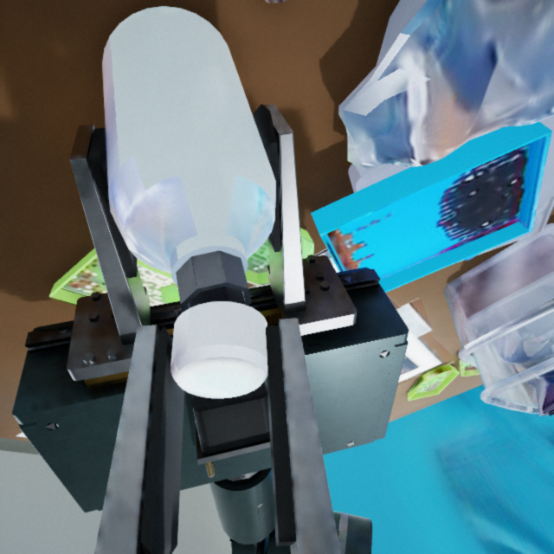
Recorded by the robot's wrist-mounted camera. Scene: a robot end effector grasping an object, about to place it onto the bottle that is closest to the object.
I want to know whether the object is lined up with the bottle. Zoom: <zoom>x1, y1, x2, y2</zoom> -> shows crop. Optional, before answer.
<zoom>130, 270, 280, 420</zoom>
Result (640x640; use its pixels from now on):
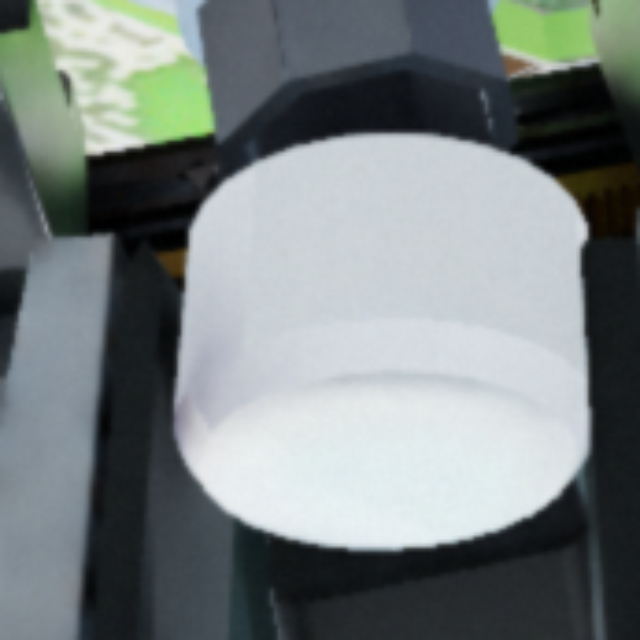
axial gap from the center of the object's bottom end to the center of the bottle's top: 5.1 mm
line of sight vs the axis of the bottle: 58°
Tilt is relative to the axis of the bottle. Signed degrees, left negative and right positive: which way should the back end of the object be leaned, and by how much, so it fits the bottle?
+9°
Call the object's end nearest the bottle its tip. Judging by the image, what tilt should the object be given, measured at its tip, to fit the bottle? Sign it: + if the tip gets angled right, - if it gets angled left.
-9°
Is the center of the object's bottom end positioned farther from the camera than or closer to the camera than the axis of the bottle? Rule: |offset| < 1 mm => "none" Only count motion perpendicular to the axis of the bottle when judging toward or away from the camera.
farther
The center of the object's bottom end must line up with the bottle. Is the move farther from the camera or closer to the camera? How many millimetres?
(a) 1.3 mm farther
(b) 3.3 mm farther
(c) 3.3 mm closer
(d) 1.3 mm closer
c
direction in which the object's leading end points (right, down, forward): [-0.08, -0.76, 0.64]
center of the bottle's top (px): (372, 144)
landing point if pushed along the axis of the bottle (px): (376, 175)
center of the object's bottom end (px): (391, 253)
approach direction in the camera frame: [-0.24, -0.80, 0.55]
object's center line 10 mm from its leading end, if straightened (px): (423, 418)
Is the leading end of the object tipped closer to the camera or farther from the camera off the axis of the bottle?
farther
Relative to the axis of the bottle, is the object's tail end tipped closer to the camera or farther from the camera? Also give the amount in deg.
closer, 6°
